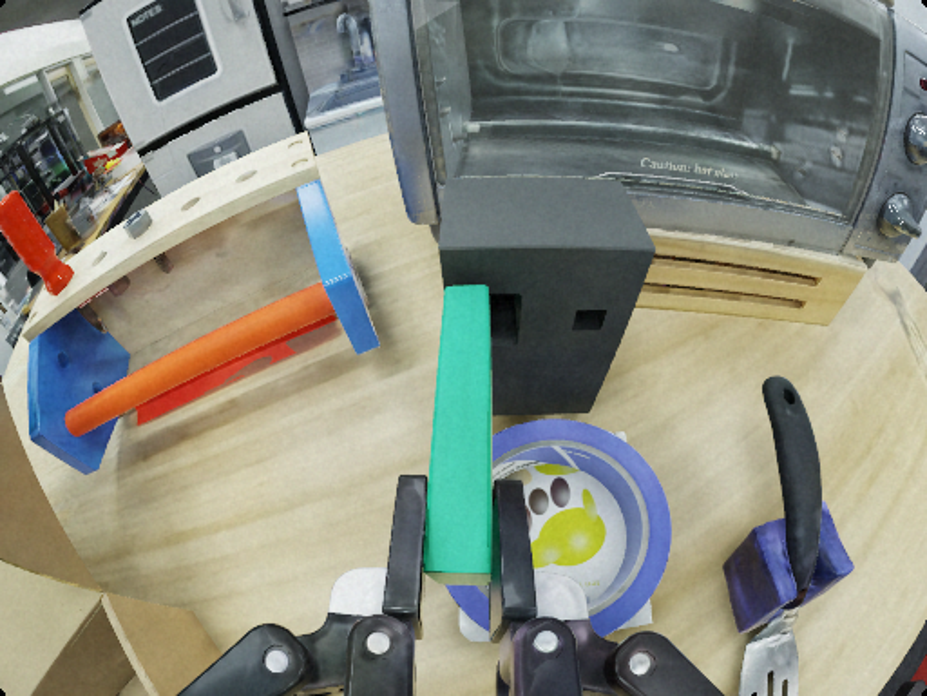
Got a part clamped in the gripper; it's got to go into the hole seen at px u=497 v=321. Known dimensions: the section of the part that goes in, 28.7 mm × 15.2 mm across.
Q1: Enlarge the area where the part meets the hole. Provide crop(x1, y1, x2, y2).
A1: crop(270, 200, 740, 670)
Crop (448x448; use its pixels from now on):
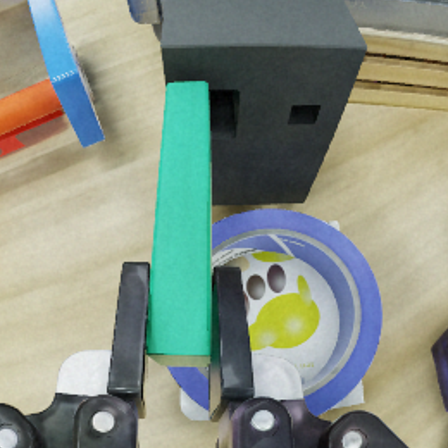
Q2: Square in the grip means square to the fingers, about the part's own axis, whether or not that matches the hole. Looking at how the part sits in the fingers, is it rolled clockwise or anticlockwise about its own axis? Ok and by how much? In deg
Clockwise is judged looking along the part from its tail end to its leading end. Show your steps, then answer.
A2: Across its leading end, its midline runs from [169, 110] to [209, 109]
Square in the fingers, that would run from [169, 108] to [209, 111]
So it's rolled about 8° anticlockwise
=> 8° anticlockwise
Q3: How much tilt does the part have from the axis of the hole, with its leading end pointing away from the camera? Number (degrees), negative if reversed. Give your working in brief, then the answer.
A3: If it were straight, the part would be seen about 49° from end-on
It's seen about 45° from end-on
Its tail end leans 49 - 45 = 4° nearer to the camera, so its leading end points further from the camera
=> 4
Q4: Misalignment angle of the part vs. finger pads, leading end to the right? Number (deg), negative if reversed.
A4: 1
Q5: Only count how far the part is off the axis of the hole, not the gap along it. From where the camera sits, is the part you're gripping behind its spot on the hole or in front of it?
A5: In front
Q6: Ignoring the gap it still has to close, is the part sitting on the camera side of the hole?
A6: Yes
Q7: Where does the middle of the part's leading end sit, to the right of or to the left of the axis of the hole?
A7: Left
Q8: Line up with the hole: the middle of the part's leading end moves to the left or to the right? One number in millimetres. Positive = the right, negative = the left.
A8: 10.8
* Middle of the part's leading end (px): [189, 109]
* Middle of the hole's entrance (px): [217, 116]
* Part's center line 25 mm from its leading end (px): [188, 162]
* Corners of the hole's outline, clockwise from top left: [194, 90], [240, 89], [236, 138], [196, 139]
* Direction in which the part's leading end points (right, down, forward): [0.03, -0.77, 0.64]
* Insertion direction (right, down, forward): [0.02, -0.80, 0.60]
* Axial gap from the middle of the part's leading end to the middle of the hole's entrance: 6.6 mm
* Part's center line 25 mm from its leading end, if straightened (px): [189, 164]
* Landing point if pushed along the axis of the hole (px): [189, 97]
